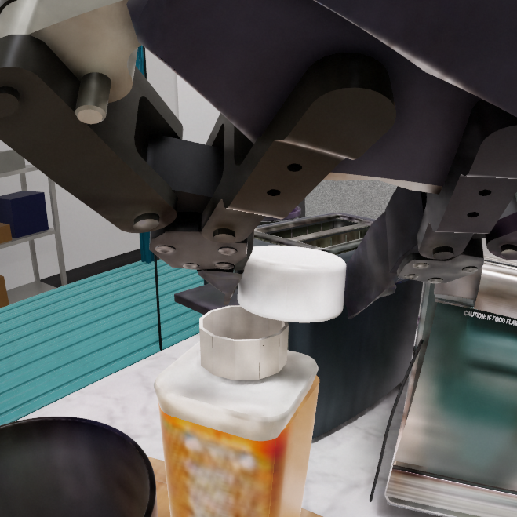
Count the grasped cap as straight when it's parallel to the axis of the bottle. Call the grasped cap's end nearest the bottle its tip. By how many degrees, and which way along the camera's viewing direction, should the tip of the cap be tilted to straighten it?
4° away from the camera
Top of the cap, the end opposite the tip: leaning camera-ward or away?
Away
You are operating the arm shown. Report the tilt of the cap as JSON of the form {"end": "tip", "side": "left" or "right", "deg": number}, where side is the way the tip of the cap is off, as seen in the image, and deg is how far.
{"end": "tip", "side": "left", "deg": 3}
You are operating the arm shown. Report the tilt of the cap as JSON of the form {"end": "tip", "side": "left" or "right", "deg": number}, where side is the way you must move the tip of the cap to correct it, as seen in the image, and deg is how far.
{"end": "tip", "side": "right", "deg": 3}
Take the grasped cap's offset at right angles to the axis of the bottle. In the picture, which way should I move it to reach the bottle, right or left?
left
